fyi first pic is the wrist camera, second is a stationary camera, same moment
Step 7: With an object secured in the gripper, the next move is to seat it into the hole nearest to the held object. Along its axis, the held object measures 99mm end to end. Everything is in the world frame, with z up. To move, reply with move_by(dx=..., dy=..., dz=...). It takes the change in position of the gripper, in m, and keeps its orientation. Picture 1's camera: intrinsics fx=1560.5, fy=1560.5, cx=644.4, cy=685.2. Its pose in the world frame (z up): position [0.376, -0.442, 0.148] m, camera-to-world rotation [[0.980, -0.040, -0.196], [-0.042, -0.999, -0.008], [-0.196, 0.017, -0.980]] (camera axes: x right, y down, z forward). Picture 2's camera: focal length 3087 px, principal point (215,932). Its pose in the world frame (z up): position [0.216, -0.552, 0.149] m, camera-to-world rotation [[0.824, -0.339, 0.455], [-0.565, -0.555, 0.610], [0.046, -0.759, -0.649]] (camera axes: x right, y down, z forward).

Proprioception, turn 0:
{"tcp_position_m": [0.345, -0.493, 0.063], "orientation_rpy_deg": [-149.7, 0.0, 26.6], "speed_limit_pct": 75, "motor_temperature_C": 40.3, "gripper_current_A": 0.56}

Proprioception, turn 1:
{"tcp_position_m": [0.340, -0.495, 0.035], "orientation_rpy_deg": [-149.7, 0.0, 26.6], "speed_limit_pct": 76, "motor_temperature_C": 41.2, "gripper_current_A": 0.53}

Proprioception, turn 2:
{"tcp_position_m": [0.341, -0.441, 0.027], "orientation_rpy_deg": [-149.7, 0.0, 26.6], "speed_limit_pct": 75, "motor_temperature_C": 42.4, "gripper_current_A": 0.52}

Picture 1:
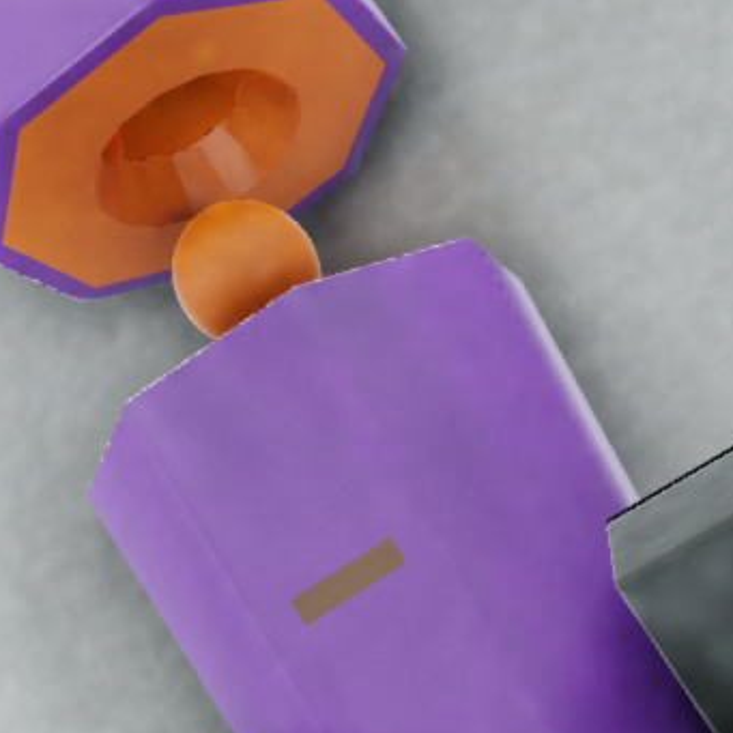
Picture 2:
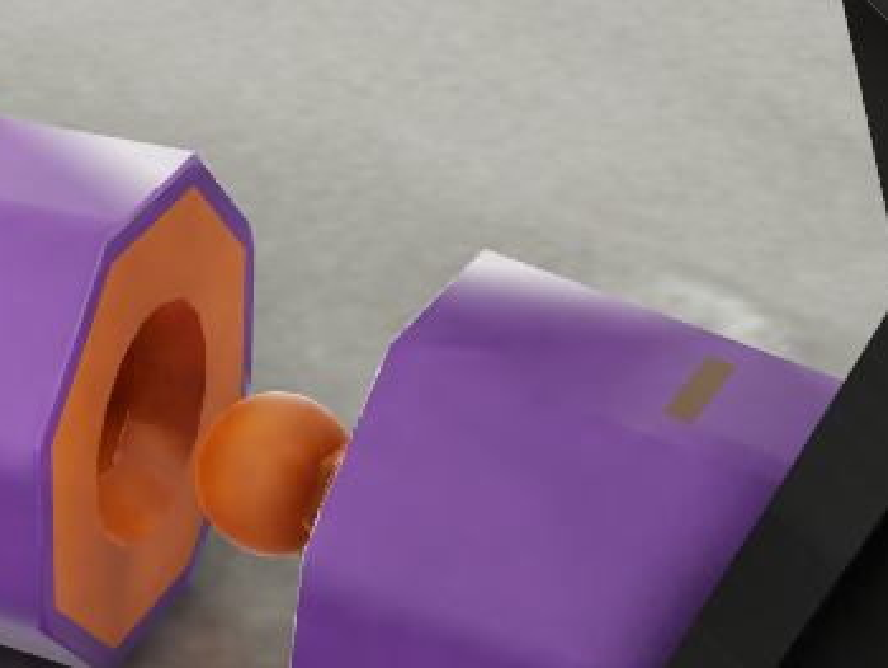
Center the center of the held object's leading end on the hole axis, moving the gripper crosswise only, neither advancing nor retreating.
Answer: move_by(dx=0.001, dy=0.001, dz=0.000)
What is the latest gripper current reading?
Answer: 0.52 A
